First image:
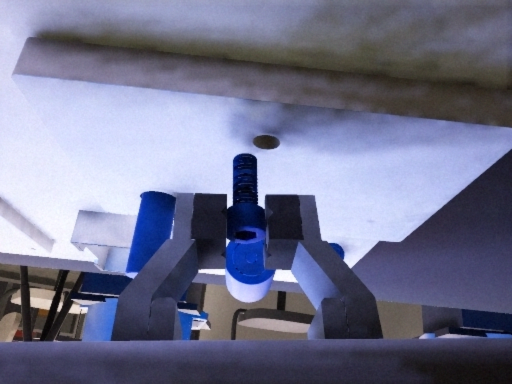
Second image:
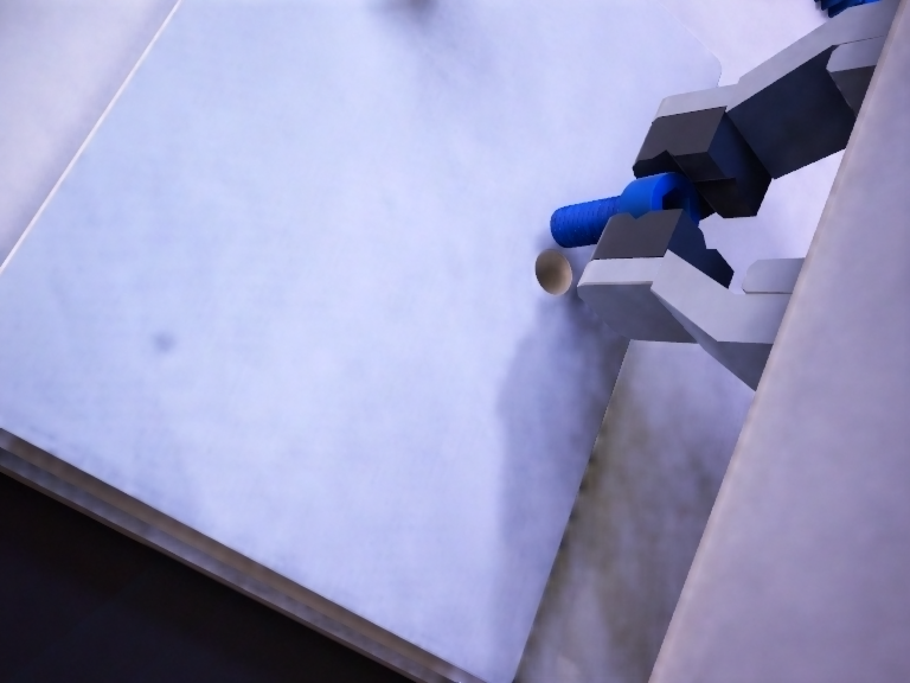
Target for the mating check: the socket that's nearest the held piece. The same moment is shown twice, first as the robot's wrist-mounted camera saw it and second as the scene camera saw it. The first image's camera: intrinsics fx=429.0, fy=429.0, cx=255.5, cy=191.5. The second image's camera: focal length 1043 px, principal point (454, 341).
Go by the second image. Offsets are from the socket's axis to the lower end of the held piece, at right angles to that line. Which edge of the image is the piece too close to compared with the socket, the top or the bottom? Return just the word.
top
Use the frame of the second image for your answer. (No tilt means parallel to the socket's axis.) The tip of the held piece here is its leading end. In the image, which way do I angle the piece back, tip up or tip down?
Tip down
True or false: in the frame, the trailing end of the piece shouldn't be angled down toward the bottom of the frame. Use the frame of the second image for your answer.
True
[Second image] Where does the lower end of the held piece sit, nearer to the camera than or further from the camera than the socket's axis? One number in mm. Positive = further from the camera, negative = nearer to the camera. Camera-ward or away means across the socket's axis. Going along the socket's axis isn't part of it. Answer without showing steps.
2.5
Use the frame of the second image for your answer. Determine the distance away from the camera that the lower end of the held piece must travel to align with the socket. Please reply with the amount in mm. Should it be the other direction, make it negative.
-2.5
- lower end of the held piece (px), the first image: (244, 159)
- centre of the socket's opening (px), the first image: (266, 142)
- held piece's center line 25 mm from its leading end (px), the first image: (245, 226)
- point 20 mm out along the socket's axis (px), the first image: (261, 198)
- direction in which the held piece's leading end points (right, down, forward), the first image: [-0.02, -0.86, 0.52]
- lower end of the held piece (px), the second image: (565, 227)
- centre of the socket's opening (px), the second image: (554, 272)
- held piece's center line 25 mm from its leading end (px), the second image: (664, 210)
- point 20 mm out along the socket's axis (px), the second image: (624, 246)
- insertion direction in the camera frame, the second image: [-0.55, 0.18, 0.82]
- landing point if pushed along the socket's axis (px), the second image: (549, 234)
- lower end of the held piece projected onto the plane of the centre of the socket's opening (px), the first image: (246, 146)
